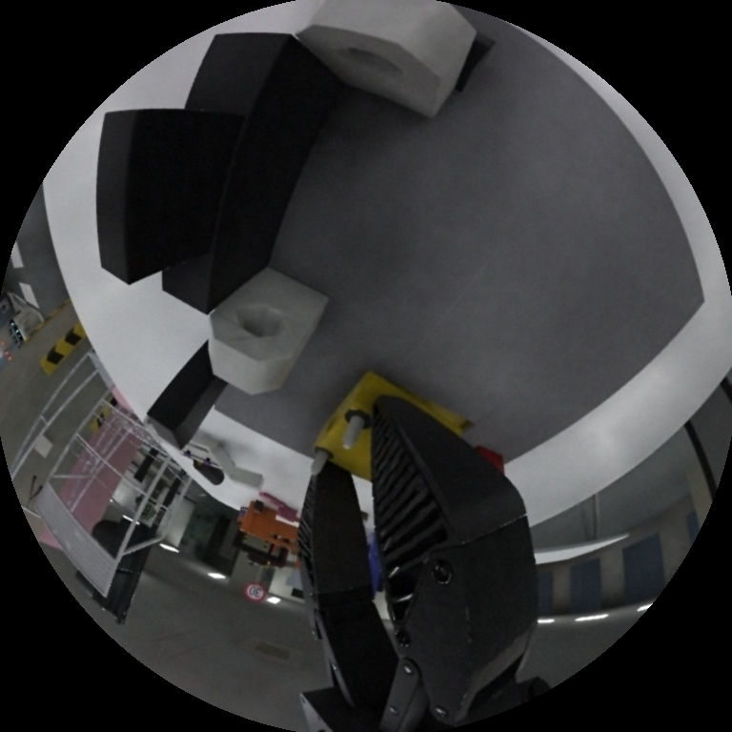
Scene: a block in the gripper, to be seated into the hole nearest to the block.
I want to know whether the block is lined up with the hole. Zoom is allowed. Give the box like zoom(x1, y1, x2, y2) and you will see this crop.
zoom(250, 280, 560, 590)
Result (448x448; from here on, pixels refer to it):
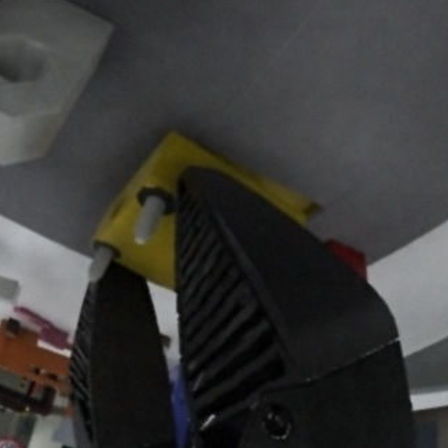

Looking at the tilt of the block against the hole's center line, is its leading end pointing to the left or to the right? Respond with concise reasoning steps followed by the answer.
Leading end at [200, 209]
30 mm back along its center line: [171, 294]
If it were straight, that would be at [184, 298]
The difference has a component of 13.3 px to the left
At about 3.79 px/mm, that's 13.3 / 3.79 = 3.5 mm
Its back end leans asin(3.5 / 30) = 7° that way, so its leading end points to the right
So: right

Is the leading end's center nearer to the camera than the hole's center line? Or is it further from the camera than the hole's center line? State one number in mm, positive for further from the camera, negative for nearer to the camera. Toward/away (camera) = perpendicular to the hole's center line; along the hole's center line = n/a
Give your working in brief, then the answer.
Leading end at [200, 209], hole at [224, 215]
Gap along the axis ≈ 5.2 mm
Pushed straight in, it lands at [202, 195]
Its miss has a component of 17.1 px nearer to the camera
Scale that way ≈ 1.78 px/mm
Offset = 17.1 / 1.78 = 9.6 mm
So: -9.6
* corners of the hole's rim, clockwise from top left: [200, 144], [325, 208], [240, 262], [133, 218]
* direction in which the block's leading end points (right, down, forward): [0.30, -0.62, 0.73]
